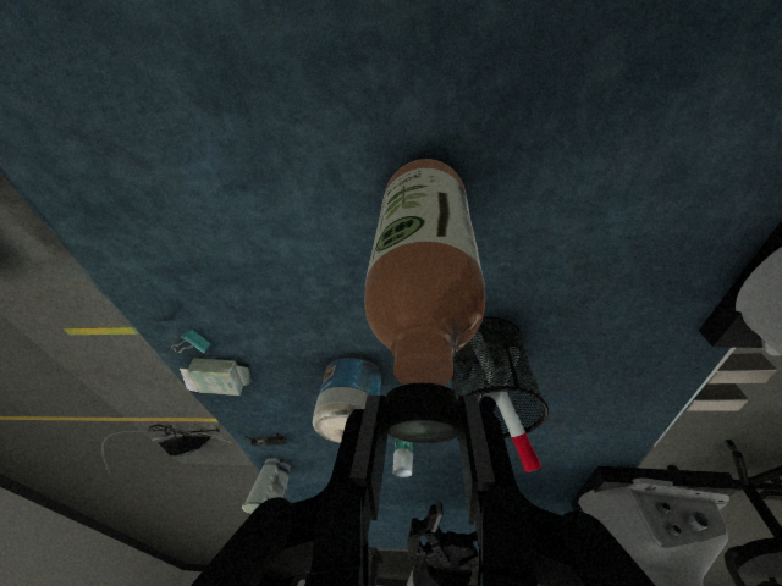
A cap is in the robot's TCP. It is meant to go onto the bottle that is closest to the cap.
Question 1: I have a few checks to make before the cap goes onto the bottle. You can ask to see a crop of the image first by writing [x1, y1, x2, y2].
[360, 330, 490, 460]
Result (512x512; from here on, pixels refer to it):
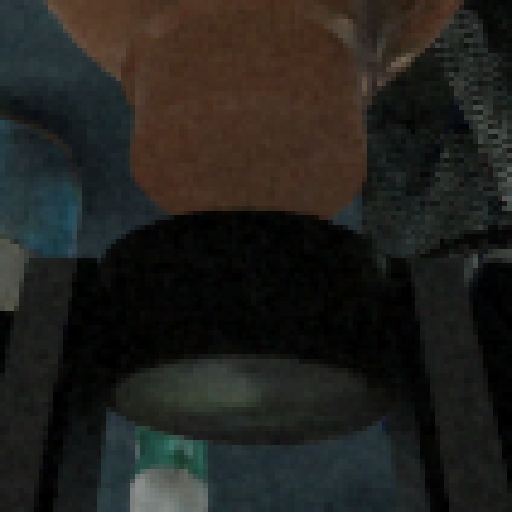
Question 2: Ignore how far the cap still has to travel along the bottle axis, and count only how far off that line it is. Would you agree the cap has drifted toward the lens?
No
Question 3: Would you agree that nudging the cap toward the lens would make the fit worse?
No
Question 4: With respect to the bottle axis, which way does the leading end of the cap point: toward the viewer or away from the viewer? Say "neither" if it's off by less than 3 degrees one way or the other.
Toward
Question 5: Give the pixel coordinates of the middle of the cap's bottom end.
[243, 264]
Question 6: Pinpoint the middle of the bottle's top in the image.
[249, 167]
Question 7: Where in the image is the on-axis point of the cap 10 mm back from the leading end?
[242, 359]
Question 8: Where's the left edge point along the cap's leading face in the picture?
[100, 258]
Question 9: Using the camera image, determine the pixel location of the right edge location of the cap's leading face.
[389, 270]
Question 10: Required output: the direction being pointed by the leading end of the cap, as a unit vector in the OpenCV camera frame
[0.08, -0.75, 0.66]
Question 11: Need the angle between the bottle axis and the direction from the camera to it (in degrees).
53.3
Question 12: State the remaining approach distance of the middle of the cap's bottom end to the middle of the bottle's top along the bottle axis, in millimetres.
10.3 mm
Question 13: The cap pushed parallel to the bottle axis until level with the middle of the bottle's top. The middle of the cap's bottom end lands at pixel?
[244, 183]
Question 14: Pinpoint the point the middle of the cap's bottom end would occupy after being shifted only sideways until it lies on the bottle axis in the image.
[249, 249]
